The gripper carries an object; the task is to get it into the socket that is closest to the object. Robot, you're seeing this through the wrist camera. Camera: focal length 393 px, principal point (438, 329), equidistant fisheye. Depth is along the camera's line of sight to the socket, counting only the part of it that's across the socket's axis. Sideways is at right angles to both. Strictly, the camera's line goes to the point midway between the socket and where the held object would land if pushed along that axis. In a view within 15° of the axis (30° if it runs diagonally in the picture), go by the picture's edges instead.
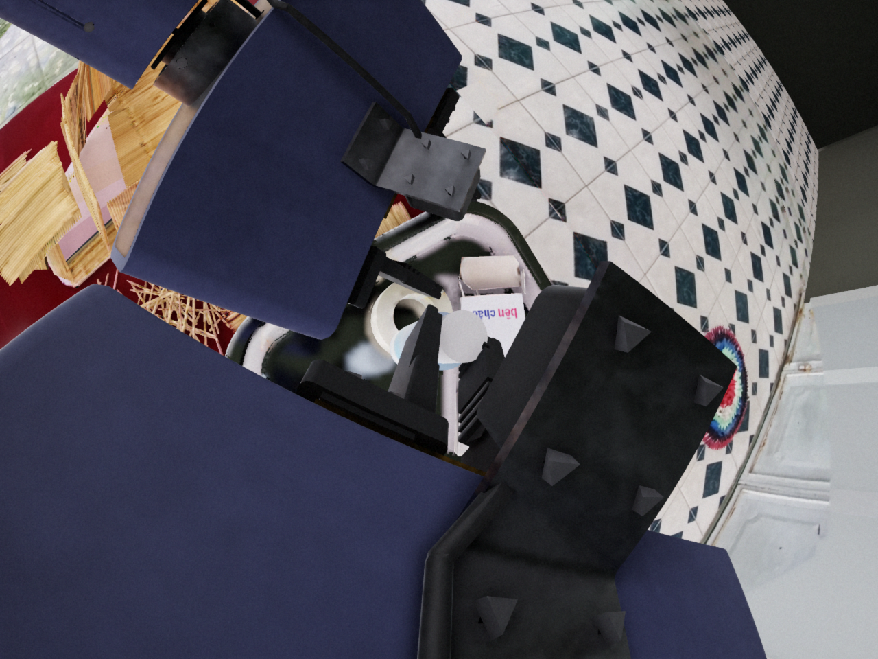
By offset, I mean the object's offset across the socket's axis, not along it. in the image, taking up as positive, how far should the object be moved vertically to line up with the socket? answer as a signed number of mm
+16 mm

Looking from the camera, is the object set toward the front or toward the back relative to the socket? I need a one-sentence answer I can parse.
It is set toward the front.

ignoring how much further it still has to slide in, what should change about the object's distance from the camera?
make it farther

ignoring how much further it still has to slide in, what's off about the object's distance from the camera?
it's too close

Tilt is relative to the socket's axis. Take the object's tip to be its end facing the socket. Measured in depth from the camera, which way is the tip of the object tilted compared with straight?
Away from the camera

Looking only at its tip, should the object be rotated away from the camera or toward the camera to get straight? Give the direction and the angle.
Toward the camera, 4°

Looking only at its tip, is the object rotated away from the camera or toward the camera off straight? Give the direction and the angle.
Away from the camera, 4°
